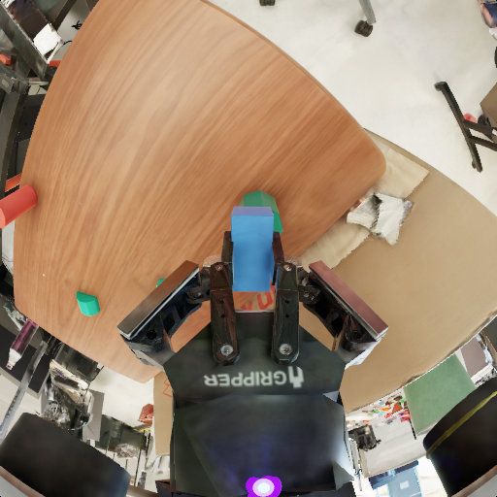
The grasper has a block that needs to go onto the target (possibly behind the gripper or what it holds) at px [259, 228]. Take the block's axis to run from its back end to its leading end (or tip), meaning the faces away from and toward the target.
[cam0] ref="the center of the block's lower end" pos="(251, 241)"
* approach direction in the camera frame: [-0.01, -0.53, 0.85]
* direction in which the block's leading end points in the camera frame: [-0.01, -0.37, 0.93]
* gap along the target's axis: 6 mm
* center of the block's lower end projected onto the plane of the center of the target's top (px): (251, 237)

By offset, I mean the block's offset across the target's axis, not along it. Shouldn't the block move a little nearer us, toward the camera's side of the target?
Yes

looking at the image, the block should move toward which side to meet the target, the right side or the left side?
the right side

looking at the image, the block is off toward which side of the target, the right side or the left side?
the left side

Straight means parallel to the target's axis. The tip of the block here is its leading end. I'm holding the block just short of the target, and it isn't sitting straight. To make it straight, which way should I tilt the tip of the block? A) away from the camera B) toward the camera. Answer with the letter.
B

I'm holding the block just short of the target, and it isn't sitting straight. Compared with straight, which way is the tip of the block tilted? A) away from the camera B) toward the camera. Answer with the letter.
A

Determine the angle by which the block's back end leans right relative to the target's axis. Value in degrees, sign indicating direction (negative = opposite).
1
